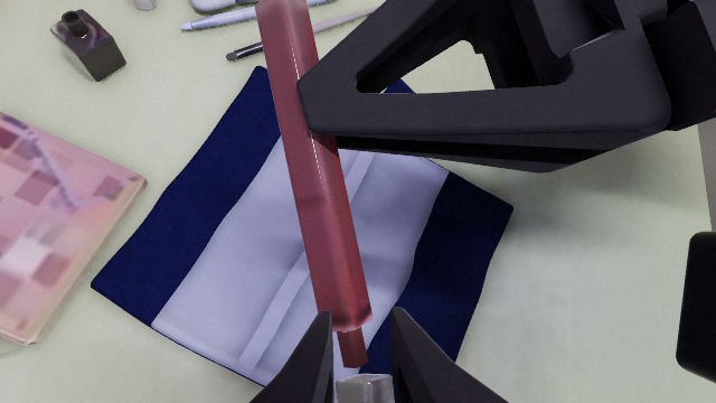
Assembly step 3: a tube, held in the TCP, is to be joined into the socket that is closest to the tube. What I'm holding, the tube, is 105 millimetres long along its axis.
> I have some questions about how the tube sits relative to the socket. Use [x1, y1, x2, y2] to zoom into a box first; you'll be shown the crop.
[250, 240, 410, 400]
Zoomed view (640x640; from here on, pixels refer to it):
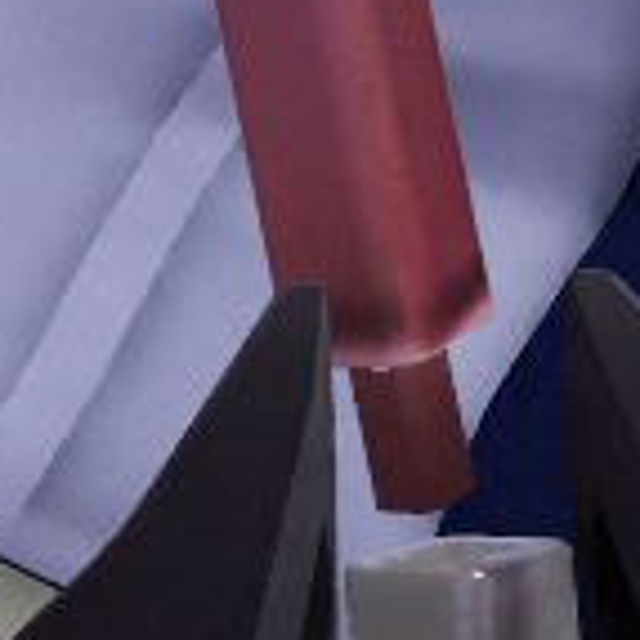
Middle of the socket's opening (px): (458,550)
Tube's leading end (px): (425,494)
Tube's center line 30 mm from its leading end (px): (339,77)
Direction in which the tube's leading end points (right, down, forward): [0.20, 0.98, -0.02]
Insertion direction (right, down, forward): [0.08, 0.96, -0.26]
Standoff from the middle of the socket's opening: 3 mm
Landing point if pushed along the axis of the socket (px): (428,536)
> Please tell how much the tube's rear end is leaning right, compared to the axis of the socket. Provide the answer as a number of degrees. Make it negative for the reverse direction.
-7
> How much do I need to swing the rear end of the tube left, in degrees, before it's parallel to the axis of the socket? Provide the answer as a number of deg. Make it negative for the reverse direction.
-7
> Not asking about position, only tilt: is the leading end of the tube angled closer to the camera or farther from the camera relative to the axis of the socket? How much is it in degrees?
Farther, 14°
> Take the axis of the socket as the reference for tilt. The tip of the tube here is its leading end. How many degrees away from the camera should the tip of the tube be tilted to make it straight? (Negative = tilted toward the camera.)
-14°
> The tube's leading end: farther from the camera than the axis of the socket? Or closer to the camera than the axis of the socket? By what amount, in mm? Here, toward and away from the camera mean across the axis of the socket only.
Farther, 8 mm
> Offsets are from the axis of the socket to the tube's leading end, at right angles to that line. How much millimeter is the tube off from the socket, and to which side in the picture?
2 mm to the left
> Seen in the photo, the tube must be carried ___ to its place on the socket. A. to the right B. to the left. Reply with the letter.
A
